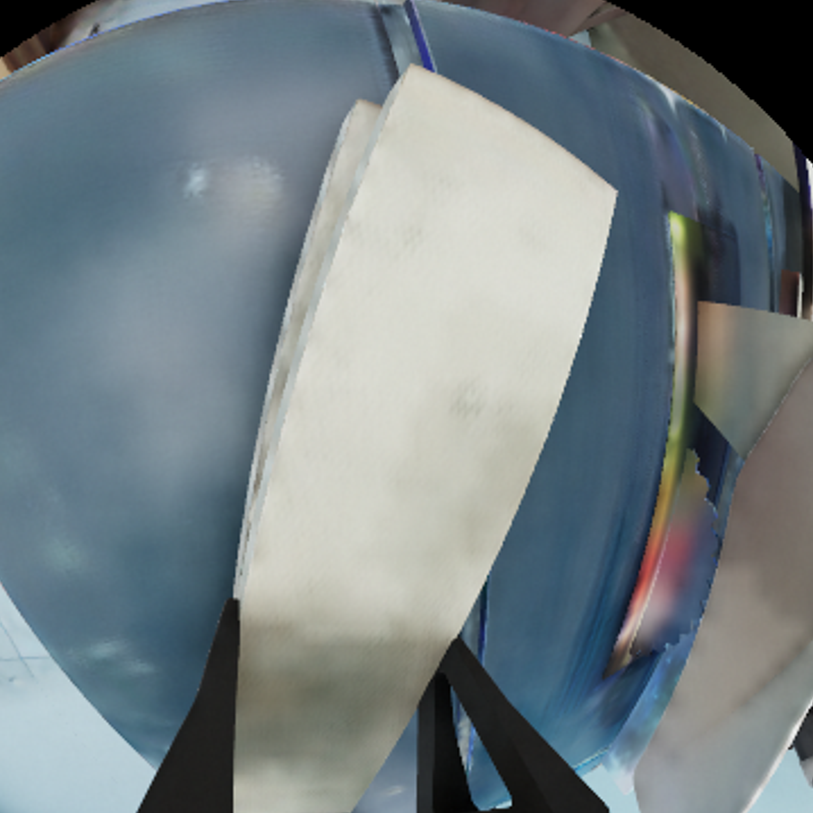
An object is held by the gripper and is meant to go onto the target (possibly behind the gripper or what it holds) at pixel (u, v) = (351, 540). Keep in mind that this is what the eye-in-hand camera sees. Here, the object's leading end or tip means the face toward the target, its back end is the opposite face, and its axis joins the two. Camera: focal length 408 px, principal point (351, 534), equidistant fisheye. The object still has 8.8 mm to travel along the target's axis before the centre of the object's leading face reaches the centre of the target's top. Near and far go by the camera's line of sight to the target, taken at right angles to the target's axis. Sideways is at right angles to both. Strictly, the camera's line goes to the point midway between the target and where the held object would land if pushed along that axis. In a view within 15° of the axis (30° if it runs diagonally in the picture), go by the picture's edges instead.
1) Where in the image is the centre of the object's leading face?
(360, 553)
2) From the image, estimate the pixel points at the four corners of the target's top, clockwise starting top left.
(356, 94), (555, 190), (349, 757), (221, 760)
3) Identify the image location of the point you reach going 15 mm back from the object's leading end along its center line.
(375, 583)
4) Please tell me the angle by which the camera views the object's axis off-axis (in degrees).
32.7 degrees
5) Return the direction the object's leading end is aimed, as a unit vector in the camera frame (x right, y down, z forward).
[-0.23, -0.44, 0.87]
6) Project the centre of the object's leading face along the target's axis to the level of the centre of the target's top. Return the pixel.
(352, 537)
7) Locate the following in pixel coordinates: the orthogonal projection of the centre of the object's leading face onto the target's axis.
(359, 555)
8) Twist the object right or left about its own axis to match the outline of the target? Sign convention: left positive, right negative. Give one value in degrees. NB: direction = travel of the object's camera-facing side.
+3.1
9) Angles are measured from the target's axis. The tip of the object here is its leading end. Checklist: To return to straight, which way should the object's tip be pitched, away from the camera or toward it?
The tip should be pitched 3.0° toward the camera.
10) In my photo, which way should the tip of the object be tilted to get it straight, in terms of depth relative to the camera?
Toward the camera
